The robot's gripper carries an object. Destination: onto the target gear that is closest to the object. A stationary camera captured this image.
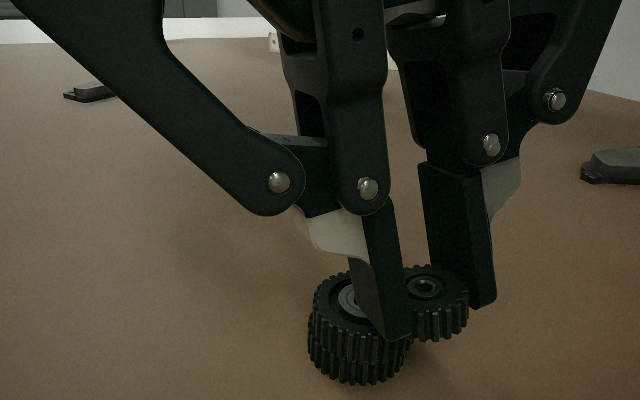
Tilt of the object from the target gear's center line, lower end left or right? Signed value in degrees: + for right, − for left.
+10
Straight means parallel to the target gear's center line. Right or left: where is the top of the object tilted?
left
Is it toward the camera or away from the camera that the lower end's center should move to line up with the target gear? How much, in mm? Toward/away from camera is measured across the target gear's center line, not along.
9 mm away
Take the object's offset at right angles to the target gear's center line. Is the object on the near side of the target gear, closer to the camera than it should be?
Yes
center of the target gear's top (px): [365, 298]
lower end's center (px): [426, 314]
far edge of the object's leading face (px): [426, 290]
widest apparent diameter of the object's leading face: 83 px
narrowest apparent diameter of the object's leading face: 53 px
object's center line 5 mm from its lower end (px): [425, 300]
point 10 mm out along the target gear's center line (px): [368, 271]
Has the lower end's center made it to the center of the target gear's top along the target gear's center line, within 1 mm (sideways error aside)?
no
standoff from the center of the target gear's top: 5 mm
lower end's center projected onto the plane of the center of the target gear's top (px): [423, 329]
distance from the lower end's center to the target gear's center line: 20 mm
